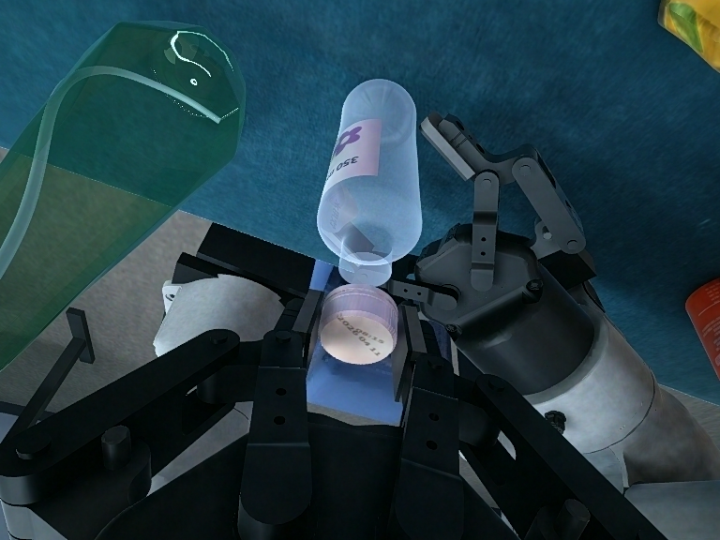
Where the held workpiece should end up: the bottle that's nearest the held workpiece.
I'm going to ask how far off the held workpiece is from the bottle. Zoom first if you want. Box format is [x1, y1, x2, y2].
[260, 210, 440, 390]
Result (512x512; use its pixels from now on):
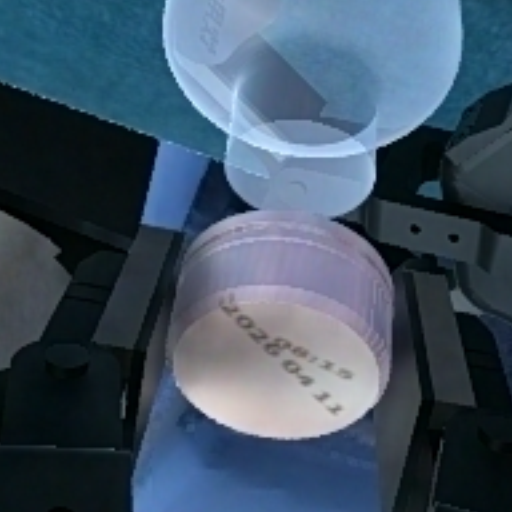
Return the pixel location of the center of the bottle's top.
(299, 172)
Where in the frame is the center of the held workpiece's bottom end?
(285, 289)
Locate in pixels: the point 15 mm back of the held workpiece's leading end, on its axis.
(275, 364)
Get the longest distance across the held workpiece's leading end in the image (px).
215 px
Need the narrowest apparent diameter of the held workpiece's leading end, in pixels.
150 px
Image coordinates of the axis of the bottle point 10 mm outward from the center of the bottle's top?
(294, 219)
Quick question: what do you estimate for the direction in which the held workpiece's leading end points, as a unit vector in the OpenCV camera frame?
[0.10, -0.63, 0.77]
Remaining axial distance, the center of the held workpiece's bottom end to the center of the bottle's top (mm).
22.5 mm
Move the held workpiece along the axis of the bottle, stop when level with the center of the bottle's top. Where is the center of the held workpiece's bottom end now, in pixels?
(298, 179)
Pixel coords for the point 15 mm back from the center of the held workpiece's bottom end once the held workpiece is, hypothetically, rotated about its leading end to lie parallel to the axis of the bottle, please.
(276, 374)
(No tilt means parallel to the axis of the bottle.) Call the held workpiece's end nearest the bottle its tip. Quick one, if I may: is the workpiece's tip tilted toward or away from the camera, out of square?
Away
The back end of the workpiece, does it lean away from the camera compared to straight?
No
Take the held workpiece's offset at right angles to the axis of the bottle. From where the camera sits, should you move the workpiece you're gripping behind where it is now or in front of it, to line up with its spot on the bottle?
In front
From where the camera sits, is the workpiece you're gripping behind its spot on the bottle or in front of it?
Behind
